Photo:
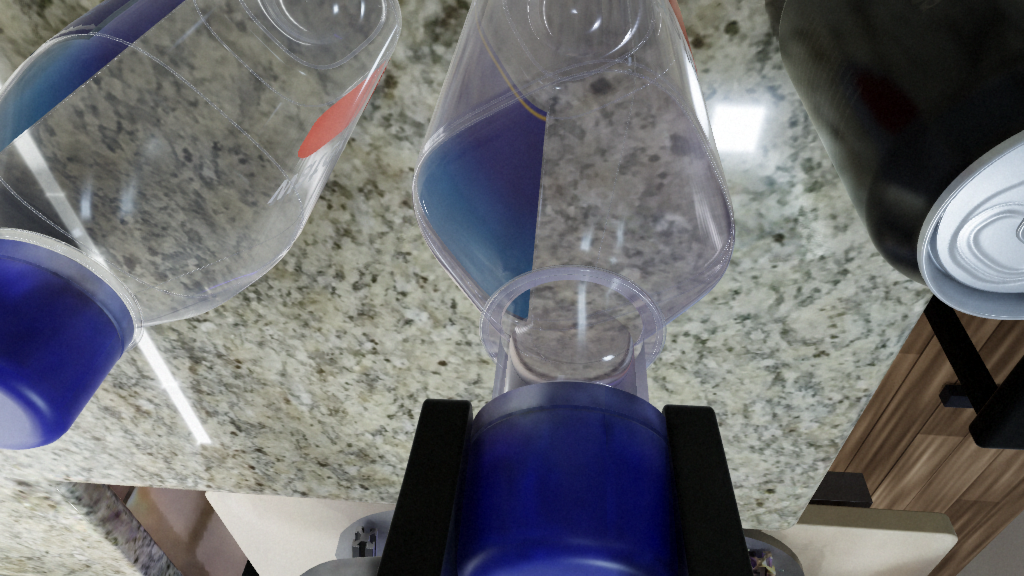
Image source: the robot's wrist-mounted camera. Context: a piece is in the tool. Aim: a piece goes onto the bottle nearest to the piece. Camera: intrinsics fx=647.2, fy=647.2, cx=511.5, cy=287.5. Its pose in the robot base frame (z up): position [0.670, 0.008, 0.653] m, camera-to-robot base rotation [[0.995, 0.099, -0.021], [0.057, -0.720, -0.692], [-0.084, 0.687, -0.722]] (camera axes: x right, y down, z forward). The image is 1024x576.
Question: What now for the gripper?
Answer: Tilt the piece's tail end 4 degrees closer to the camera, pivoting on its leading end. Then guide it straight on.
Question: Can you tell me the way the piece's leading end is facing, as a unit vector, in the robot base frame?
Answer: [-0.01, 0.06, -1.00]
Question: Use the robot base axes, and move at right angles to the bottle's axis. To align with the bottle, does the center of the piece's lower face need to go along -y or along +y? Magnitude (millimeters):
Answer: -y, 0.4 mm
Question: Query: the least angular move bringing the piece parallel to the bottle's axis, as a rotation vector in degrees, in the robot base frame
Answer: [-3, -1, 0]
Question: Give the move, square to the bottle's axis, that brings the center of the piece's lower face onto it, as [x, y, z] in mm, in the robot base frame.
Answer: [-0.2, -0.4, 0.0]
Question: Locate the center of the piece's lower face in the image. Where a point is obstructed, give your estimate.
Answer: [570, 437]
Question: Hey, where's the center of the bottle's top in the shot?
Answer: [569, 426]
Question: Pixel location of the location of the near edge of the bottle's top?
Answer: [570, 374]
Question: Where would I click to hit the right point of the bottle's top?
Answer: [651, 429]
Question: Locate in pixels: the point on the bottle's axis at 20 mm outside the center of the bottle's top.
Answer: [566, 551]
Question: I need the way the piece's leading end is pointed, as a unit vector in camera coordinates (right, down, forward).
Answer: [0.08, -0.73, 0.68]
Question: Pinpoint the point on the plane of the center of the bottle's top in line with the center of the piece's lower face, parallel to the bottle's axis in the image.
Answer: [570, 424]
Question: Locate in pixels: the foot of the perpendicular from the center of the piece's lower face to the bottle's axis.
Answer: [568, 438]
